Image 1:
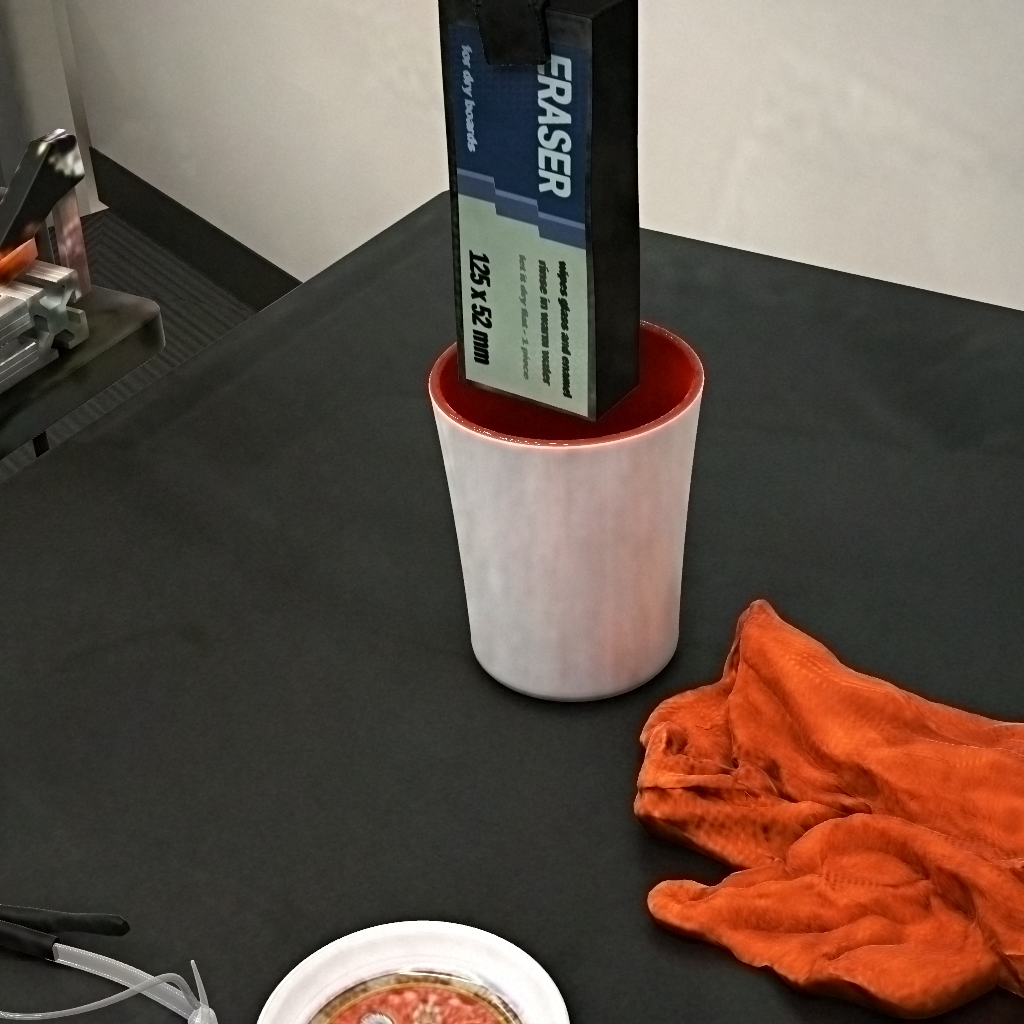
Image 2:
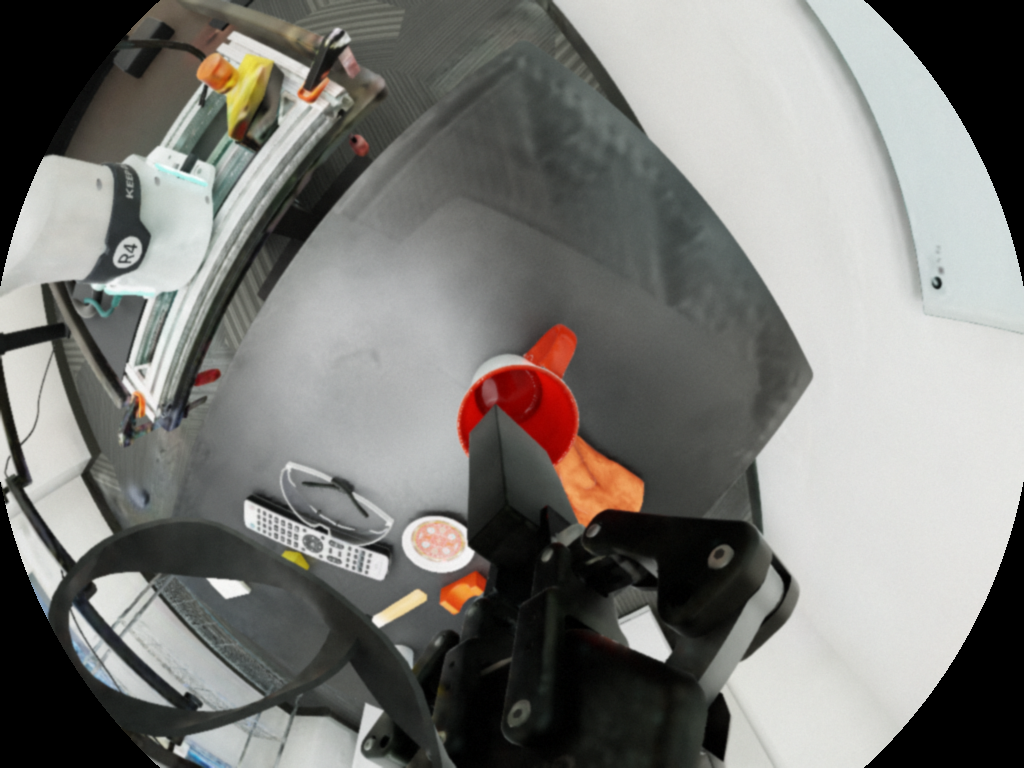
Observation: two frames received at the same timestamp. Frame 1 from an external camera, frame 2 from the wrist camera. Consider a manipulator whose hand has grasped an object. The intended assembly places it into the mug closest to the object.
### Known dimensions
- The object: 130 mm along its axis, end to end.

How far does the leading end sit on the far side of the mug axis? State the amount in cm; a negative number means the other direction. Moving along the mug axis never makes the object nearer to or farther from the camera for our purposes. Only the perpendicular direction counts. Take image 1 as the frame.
-1.19

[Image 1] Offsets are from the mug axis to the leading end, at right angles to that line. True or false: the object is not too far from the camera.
True

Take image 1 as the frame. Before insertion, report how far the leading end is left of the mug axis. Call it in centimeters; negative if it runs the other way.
0.59

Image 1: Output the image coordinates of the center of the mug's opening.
(565, 373)

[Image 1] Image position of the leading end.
(547, 383)

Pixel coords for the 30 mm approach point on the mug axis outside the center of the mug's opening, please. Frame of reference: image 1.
(562, 291)

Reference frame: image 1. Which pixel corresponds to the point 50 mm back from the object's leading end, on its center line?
(543, 242)

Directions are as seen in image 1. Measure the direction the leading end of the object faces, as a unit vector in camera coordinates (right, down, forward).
[0.04, 0.83, 0.55]

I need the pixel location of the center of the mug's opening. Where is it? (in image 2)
(518, 426)

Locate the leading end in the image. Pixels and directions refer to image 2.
(508, 441)

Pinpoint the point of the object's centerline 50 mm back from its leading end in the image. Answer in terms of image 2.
(515, 472)

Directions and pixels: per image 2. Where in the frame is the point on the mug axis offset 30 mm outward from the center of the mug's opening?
(523, 441)

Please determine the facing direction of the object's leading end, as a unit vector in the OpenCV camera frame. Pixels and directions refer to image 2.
[-0.09, -0.22, 0.97]

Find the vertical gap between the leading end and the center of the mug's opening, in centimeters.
0.31 cm

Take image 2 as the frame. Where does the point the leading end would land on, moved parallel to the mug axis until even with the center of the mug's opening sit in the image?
(508, 439)

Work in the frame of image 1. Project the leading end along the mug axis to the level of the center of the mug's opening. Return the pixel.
(548, 391)
